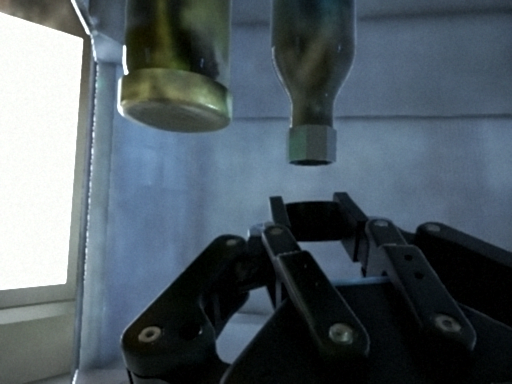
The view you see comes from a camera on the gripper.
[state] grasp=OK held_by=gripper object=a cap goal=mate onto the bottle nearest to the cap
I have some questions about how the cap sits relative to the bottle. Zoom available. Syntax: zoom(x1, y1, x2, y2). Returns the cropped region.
zoom(230, 130, 370, 270)
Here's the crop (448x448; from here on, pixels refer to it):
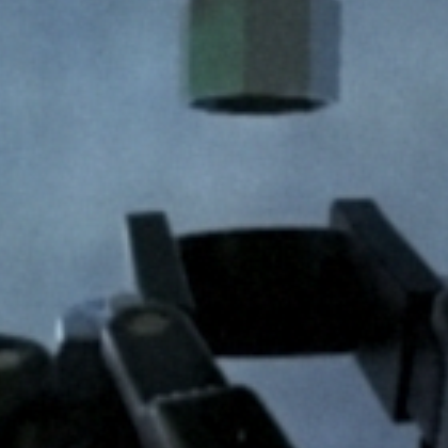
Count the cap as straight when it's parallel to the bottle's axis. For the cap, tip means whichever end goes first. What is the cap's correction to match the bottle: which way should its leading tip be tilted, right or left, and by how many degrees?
Right, 4 degrees
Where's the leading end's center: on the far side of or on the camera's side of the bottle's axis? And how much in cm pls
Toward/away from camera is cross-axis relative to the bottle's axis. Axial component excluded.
Unclear from this view: somewhere between 0.20 cm to the camera's side and 1.30 cm to the far side. A closer look or another angle would help.
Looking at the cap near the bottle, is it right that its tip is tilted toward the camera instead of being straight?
No
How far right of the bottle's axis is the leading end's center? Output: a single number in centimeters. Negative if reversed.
0.03
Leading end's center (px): [257, 235]
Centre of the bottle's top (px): [256, 105]
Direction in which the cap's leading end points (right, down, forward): [-0.03, -0.99, 0.13]
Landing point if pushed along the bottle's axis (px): [258, 112]
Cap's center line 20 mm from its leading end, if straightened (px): [255, 355]
